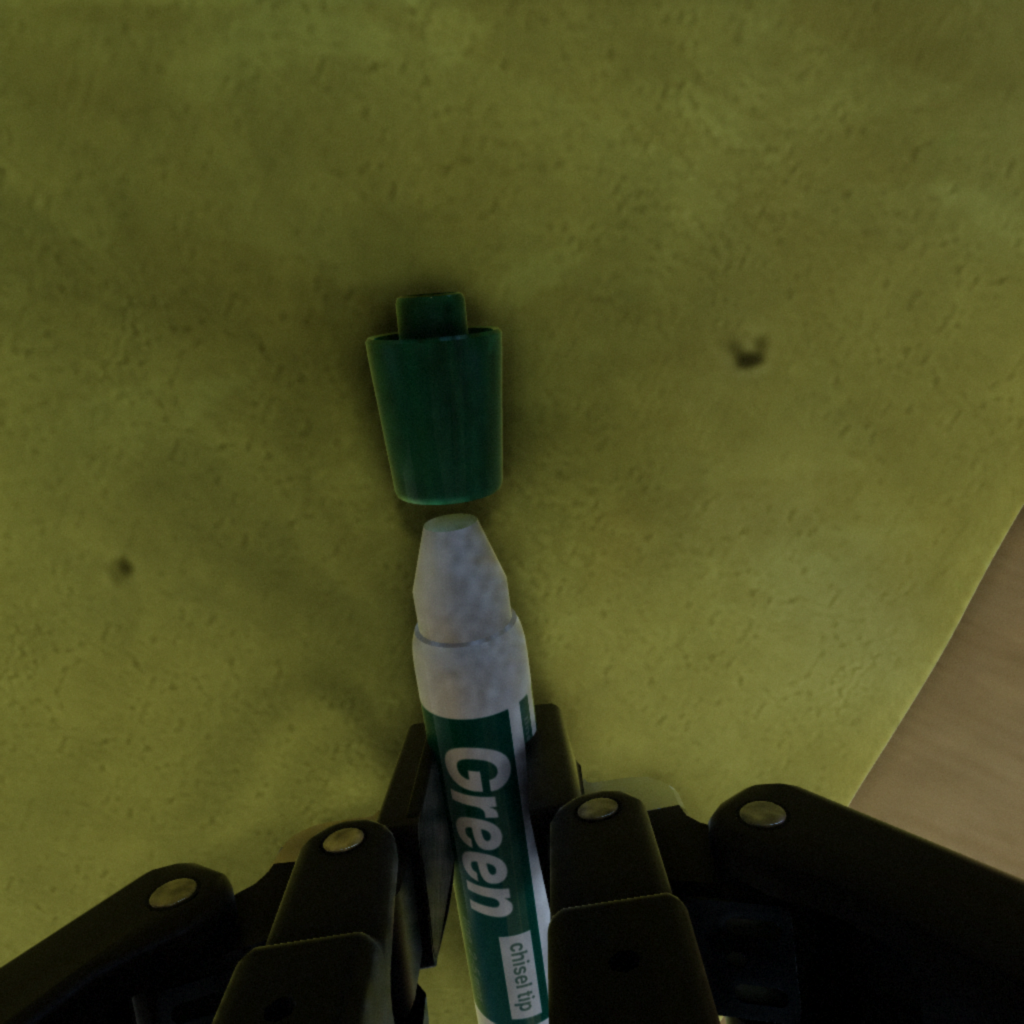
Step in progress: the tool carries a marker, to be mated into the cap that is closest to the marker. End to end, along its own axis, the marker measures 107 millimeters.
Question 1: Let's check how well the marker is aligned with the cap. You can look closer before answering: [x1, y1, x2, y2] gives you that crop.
[250, 410, 630, 790]
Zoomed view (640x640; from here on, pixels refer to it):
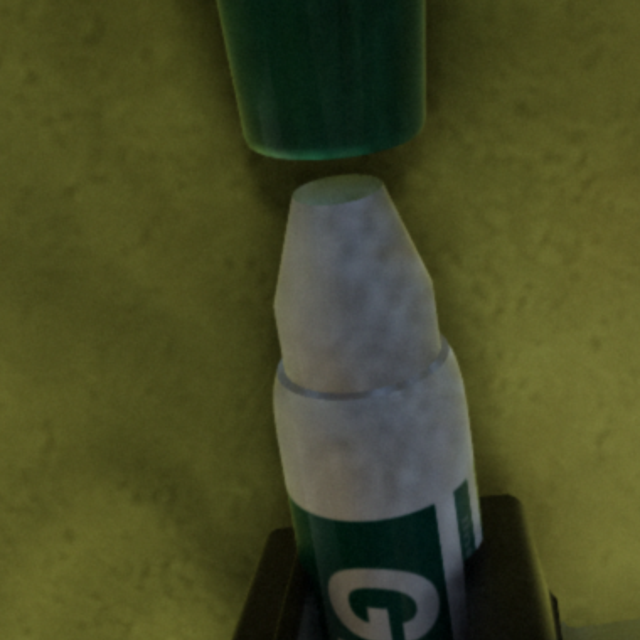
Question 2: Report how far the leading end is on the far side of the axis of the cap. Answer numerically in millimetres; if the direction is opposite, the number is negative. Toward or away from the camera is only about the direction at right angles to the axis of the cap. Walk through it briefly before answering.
Leading end at (337, 189), cap at (335, 133)
Gap along the axis ≈ 4.2 mm
Pushed straight in, it lands at (332, 142)
Its miss has a component of 9.3 px toward the camera
Scale that way ≈ 3.14 px/mm
Offset = 9.3 / 3.14 = 3.0 mm
So: -3.0
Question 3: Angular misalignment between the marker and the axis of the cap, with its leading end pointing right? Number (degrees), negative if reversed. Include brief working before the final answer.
Leading end at (337, 189)
30 mm back along its center line: (382, 486)
If it were straight, that would be at (368, 487)
The difference has a component of 14.6 px right
At about 10.57 px/mm, that's 14.6 / 10.57 = 1.4 mm
Its rear end leans asin(1.4 / 30) = 3° that way, so its leading end points left
So: -3
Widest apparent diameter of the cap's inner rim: 166 px
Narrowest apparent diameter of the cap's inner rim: 45 px
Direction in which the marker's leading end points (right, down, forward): [-0.12, -0.94, -0.31]
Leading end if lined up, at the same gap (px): (340, 178)
